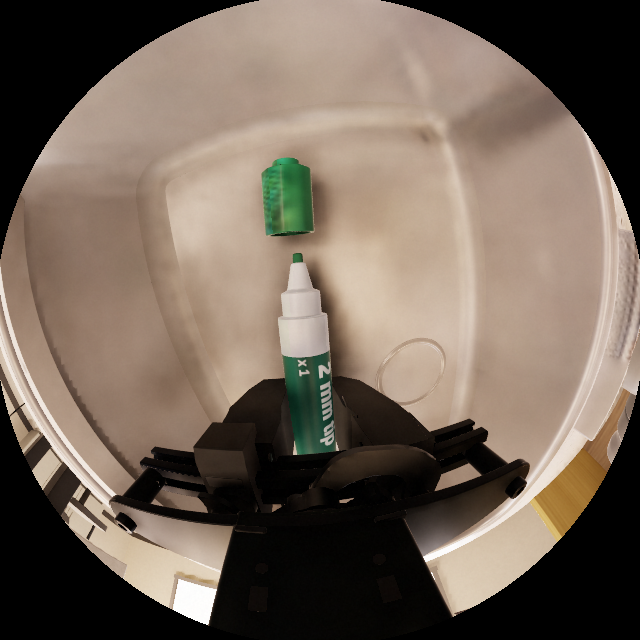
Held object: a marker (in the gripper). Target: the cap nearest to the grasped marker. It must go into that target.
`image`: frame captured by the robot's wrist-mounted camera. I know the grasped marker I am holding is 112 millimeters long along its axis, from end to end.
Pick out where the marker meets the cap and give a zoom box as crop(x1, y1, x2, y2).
crop(240, 170, 390, 320)
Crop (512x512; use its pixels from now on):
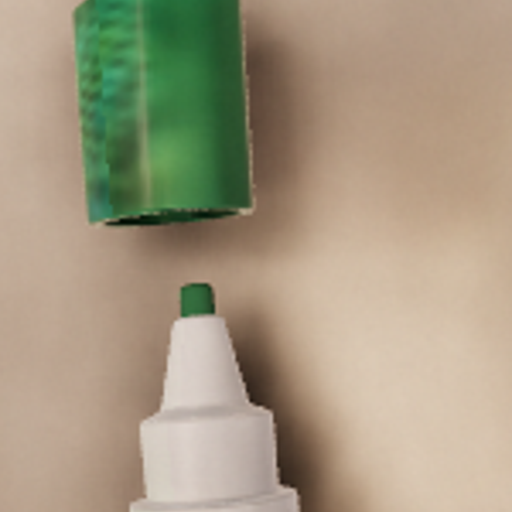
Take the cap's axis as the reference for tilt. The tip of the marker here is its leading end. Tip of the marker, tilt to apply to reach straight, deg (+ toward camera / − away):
10°
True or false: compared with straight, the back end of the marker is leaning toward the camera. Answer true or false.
true
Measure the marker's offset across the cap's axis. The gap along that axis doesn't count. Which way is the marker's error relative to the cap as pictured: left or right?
Right
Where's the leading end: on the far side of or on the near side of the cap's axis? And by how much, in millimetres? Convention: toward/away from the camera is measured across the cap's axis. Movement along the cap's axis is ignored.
Can't tell exactly from this view: probably between 7.0 mm to the near side and 11.0 mm to the far side. I'd look again from closer, or from another side.
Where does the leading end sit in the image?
[195, 284]
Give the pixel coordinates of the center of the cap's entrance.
[171, 218]
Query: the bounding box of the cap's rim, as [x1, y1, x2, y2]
[102, 209, 240, 226]
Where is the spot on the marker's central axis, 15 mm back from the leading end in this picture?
[207, 429]
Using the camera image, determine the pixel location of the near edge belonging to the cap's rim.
[170, 212]
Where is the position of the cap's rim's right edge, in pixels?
[240, 212]
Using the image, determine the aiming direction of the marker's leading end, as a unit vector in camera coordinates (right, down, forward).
[-0.08, -0.99, -0.13]
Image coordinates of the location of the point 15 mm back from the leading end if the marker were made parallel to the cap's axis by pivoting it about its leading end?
[208, 426]
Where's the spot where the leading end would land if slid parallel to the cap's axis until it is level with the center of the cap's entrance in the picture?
[190, 216]
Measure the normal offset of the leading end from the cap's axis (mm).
1.9
